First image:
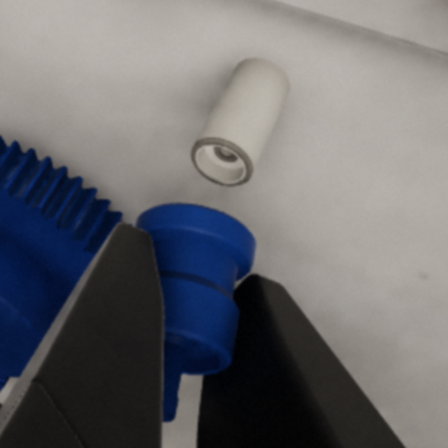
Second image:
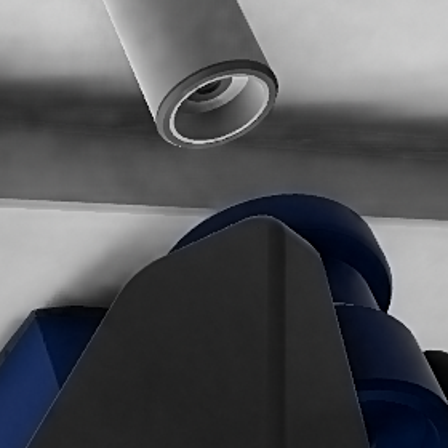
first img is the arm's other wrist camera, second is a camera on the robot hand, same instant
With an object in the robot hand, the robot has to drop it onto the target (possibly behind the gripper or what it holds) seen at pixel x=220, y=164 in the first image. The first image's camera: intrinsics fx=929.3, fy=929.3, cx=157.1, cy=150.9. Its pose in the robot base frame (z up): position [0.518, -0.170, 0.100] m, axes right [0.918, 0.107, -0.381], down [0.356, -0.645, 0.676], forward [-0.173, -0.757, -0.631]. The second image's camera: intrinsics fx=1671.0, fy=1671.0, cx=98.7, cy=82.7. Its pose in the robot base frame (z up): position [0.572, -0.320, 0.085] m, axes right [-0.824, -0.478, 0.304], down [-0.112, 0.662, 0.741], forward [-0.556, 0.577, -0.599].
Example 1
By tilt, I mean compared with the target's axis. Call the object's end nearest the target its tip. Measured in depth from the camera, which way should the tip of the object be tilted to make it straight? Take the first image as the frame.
Away from the camera
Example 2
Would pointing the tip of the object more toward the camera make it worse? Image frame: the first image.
Yes
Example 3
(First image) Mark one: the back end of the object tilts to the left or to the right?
right
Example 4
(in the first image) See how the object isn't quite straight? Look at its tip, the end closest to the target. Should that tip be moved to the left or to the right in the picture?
Right
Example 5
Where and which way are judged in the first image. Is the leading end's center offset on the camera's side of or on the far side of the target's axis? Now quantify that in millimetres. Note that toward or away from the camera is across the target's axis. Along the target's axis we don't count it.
2 mm to the camera's side
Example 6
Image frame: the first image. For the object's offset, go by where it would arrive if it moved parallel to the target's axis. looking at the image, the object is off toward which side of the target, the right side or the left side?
the right side
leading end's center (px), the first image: (196, 232)
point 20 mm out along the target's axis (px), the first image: (161, 284)
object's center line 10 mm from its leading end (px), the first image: (179, 310)
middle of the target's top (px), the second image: (219, 109)
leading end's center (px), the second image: (262, 280)
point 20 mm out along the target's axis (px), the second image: (339, 370)
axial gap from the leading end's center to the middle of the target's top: 13 mm
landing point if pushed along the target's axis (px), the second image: (192, 123)
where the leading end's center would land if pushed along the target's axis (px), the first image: (231, 160)
